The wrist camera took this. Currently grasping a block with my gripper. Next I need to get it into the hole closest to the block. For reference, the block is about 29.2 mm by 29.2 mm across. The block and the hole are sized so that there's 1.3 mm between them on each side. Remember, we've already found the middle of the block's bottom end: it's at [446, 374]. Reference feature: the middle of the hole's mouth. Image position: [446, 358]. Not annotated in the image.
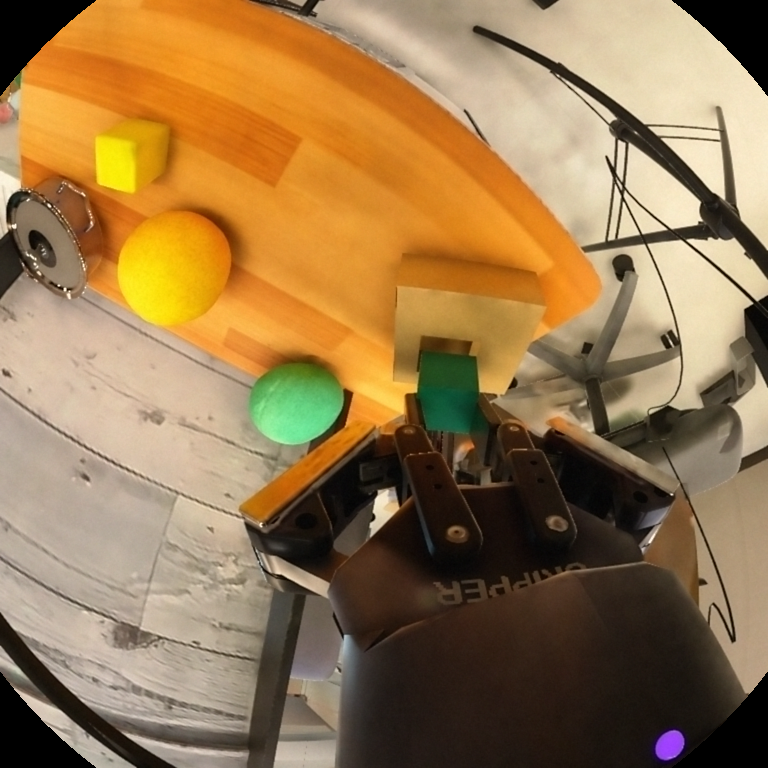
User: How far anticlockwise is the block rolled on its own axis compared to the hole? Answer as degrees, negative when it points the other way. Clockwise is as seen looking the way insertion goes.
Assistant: 3
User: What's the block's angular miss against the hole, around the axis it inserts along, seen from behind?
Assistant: 3 degrees counterclockwise
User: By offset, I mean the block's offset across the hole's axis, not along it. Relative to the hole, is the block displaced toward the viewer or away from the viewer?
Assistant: Away from the viewer
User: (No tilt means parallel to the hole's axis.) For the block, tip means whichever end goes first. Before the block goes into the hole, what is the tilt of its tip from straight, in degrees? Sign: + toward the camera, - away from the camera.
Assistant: -15°
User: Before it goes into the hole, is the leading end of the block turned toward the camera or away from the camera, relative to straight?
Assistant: away
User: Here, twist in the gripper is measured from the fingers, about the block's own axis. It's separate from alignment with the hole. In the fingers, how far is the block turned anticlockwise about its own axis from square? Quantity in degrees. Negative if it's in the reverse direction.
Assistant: 0
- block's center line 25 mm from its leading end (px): [445, 405]
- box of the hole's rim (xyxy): [416, 335, 481, 378]
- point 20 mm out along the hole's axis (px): [445, 387]
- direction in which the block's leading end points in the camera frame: [0.17, -0.64, 0.75]
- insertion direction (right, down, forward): [0.14, -0.81, 0.57]
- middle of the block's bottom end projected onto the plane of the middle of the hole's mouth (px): [446, 364]
